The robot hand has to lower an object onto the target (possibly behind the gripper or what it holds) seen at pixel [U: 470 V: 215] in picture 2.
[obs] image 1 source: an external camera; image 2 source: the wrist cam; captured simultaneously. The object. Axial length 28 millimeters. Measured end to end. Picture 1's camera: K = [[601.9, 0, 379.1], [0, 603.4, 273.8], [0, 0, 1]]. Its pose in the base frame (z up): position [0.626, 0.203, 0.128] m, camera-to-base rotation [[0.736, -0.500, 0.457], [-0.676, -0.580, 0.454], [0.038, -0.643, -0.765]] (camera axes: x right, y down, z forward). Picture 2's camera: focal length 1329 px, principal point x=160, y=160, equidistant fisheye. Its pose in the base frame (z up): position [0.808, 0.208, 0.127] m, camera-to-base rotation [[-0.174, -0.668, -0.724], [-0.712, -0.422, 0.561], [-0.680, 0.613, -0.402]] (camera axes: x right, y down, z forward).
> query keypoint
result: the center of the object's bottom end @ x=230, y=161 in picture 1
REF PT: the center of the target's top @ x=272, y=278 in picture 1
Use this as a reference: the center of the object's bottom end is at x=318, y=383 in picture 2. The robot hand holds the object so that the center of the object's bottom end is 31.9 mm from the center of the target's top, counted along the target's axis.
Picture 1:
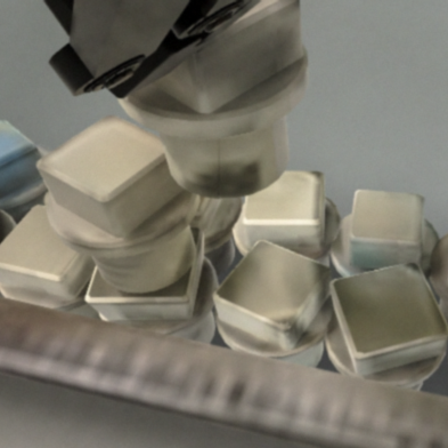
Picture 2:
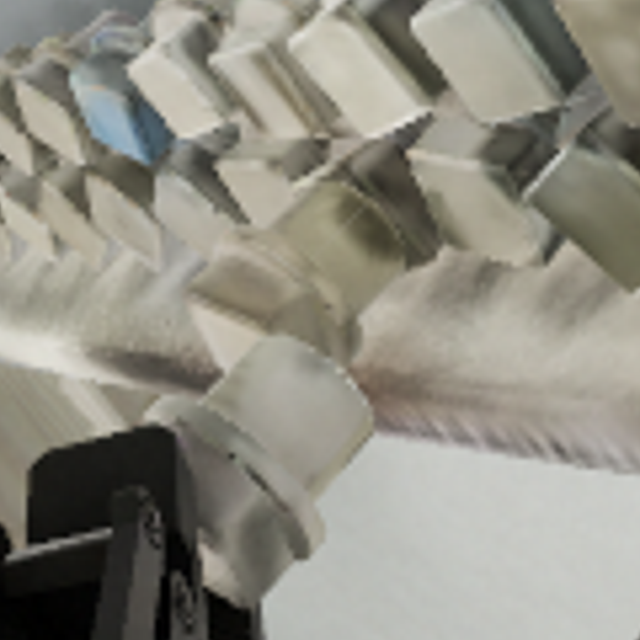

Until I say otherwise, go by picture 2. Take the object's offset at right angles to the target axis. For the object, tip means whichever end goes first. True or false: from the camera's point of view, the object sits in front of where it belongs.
False
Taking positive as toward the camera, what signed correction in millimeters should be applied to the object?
+3.9 mm
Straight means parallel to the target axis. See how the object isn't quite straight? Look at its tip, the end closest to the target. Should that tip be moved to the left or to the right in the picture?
Right
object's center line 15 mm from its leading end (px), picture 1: x=215, y=83
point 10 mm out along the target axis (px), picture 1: x=267, y=245
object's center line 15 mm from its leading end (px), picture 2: x=244, y=467
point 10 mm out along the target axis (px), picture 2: x=427, y=262
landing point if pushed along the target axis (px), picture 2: x=462, y=227
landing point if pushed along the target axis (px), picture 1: x=253, y=282
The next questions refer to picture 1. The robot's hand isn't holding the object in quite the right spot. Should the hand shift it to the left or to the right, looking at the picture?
It should shift it to the right.
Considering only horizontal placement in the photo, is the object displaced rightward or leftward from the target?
It's displaced leftward.
